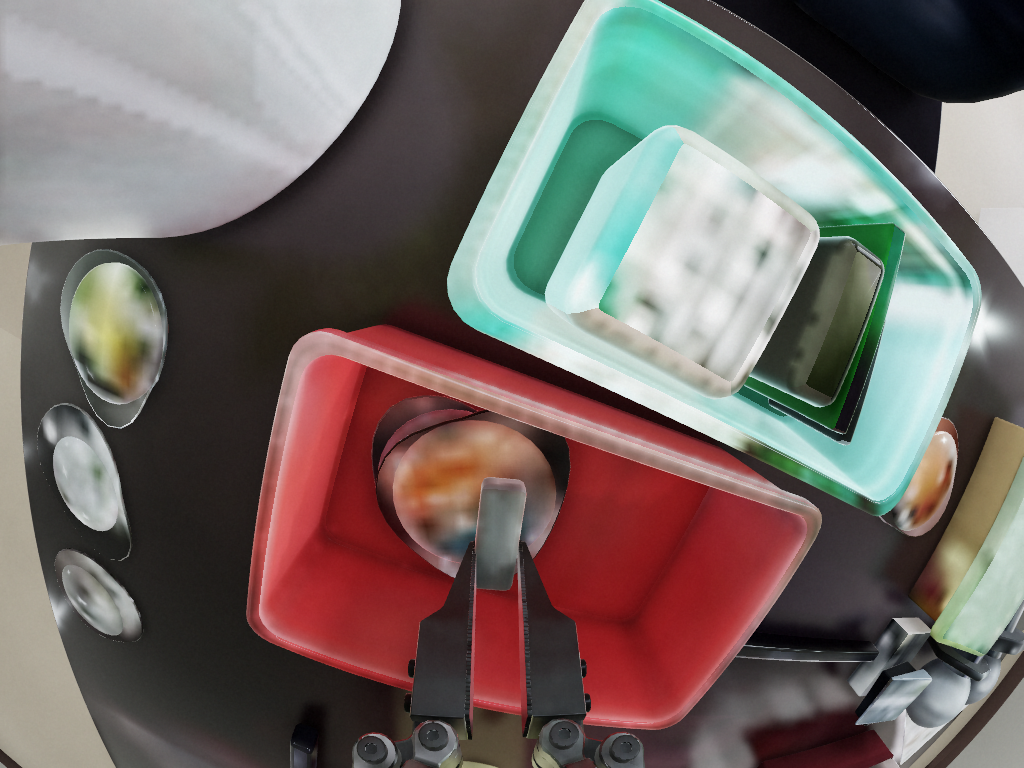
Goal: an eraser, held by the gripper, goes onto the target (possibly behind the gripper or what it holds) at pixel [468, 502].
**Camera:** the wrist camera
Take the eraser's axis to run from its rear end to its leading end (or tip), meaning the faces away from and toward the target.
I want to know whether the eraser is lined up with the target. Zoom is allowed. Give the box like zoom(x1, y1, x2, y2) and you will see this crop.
zoom(380, 360, 680, 660)
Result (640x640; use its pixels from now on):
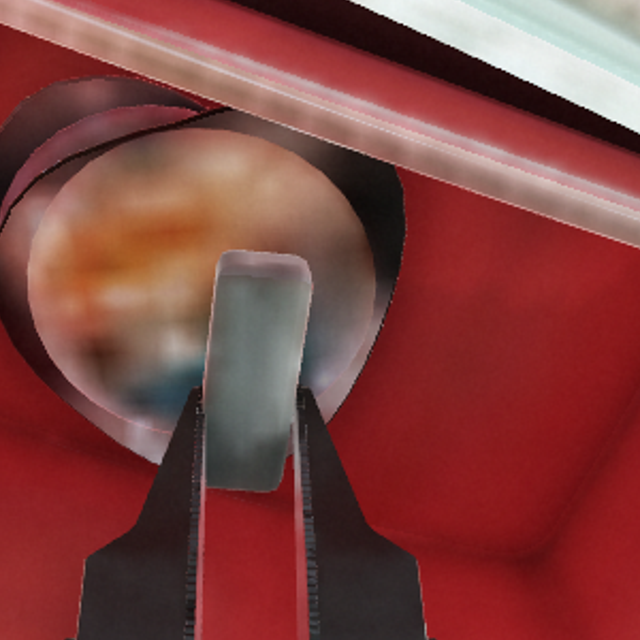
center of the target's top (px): (189, 303)
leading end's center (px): (249, 360)
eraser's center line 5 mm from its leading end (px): (250, 378)
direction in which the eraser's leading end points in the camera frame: [-0.05, -0.22, 0.98]
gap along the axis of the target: 13.0 mm
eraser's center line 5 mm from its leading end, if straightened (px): (250, 378)
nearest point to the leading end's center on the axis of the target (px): (186, 345)
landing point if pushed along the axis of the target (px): (248, 317)
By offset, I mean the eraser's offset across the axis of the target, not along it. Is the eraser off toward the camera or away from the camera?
away from the camera
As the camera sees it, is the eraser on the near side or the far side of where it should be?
the far side
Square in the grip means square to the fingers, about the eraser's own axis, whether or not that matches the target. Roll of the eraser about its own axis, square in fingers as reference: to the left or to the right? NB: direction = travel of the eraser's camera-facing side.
right
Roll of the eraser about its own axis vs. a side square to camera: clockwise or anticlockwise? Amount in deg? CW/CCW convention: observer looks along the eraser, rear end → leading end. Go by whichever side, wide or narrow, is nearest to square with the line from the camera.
clockwise, 9 degrees
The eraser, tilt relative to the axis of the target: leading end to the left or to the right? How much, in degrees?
0 degrees
